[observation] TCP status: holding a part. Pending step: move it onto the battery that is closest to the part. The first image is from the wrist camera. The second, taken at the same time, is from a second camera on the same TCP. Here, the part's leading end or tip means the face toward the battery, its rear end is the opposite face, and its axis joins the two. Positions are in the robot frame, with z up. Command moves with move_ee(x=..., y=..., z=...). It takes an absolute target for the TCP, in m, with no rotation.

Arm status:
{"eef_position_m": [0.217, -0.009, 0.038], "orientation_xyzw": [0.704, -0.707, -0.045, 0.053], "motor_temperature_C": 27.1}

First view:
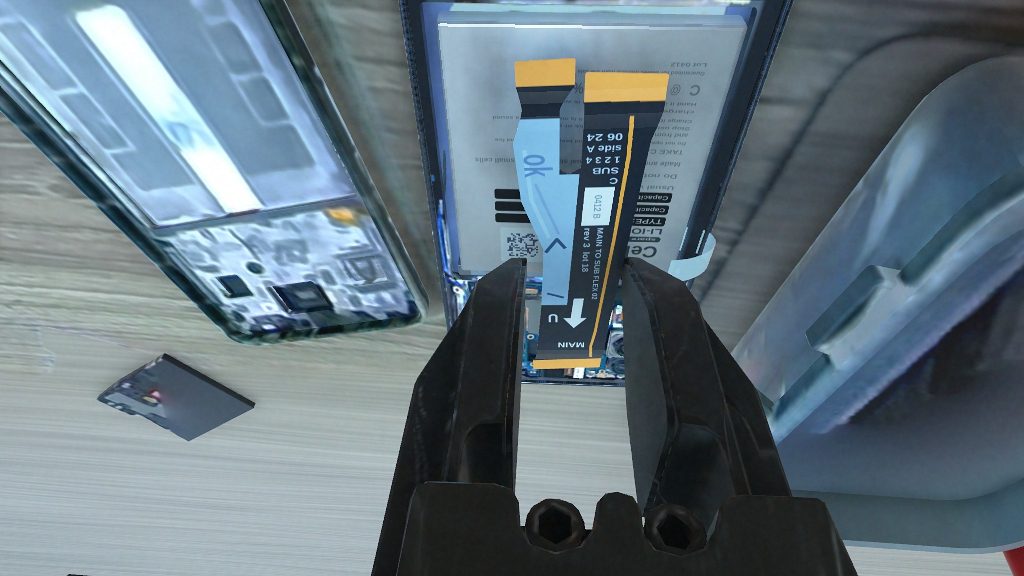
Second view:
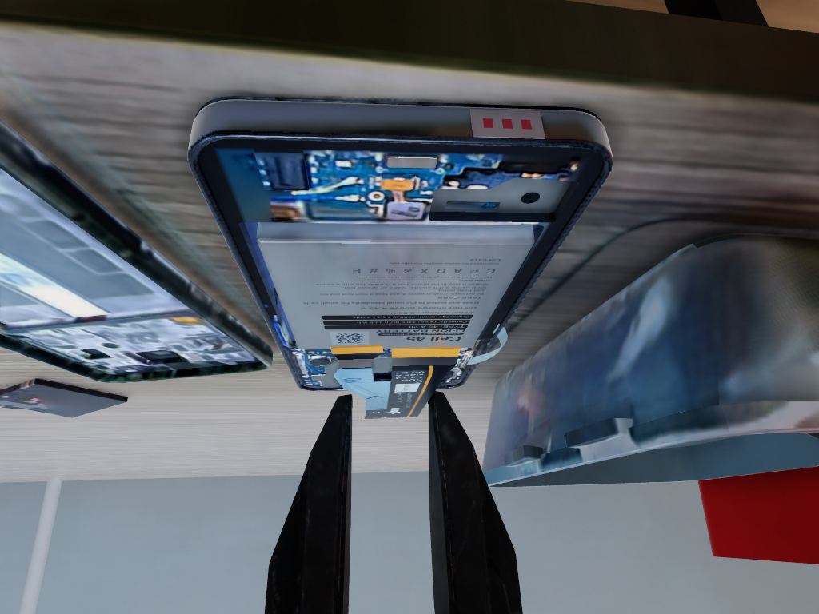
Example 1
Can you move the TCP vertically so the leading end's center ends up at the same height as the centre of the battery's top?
move_ee(x=0.217, y=-0.009, z=0.016)
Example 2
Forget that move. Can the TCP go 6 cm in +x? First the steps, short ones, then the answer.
Now at [0.217, -0.009, 0.038]
Move by [0.060, 0.000, 0.000]
x: 0.217 + 0.060 = 0.277
y: -0.009 + 0.000 = -0.009
z: 0.038 + 0.000 = 0.038
Answer: move_ee(x=0.277, y=-0.009, z=0.038)
